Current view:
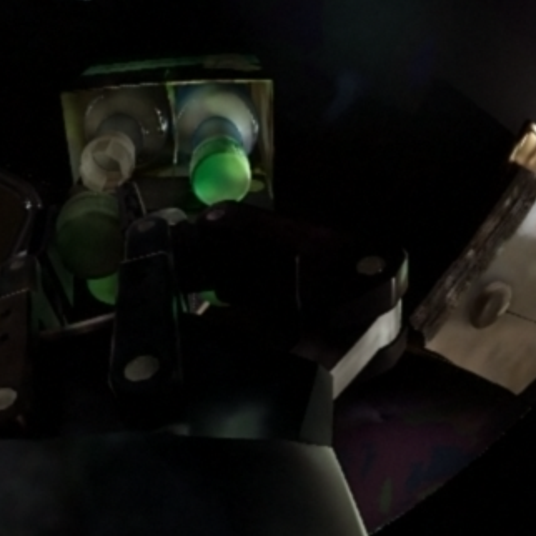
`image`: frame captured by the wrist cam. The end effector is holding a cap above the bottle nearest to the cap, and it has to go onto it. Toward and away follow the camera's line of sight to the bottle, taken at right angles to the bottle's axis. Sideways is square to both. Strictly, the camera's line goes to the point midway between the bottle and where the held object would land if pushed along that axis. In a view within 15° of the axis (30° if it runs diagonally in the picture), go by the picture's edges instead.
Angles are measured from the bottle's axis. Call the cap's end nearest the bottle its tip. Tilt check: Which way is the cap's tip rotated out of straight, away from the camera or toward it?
The tip is rotated 10° away from the camera.
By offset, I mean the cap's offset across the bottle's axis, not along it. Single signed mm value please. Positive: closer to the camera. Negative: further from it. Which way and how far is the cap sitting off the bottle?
-2
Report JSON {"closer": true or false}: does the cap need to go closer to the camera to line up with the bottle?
{"closer": true}
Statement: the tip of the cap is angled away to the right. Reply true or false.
false
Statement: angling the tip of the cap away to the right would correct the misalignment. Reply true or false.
true
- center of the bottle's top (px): (102, 173)
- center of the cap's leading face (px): (92, 222)
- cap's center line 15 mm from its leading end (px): (93, 241)
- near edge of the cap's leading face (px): (106, 192)
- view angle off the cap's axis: 24°
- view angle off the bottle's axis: 26°
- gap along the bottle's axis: 36 mm
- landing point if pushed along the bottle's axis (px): (110, 181)
